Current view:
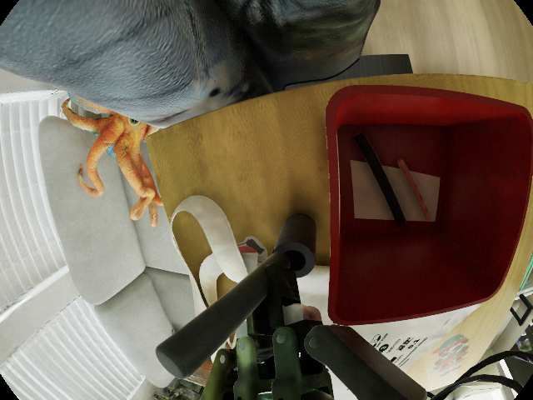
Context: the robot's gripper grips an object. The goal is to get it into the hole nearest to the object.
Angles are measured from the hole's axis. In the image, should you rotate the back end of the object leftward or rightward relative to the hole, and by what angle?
Rightward, 13°
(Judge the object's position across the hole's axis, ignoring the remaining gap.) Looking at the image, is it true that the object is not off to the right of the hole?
Yes
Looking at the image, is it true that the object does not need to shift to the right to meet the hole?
No
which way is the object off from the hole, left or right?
left
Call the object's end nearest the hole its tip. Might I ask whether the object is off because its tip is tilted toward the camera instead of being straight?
No
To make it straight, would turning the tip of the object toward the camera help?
Yes
